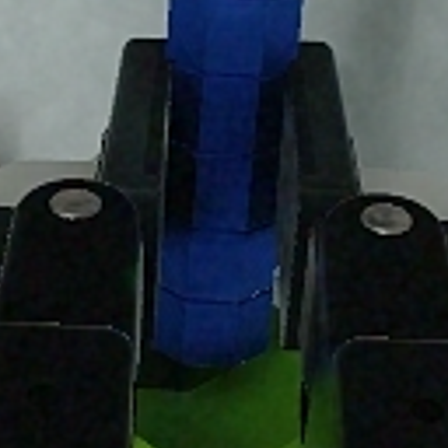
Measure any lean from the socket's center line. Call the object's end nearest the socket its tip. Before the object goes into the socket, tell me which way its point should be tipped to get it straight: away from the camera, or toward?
Away
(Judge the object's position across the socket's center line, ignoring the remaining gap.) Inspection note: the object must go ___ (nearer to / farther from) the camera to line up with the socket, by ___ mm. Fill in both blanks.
Nearer to, 1.4 mm
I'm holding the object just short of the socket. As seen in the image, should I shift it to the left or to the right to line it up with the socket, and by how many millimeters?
To the left, 6.0 mm
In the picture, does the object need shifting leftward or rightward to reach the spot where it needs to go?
It needs shifting leftward.
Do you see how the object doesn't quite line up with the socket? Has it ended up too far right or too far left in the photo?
It's ended up too far right.
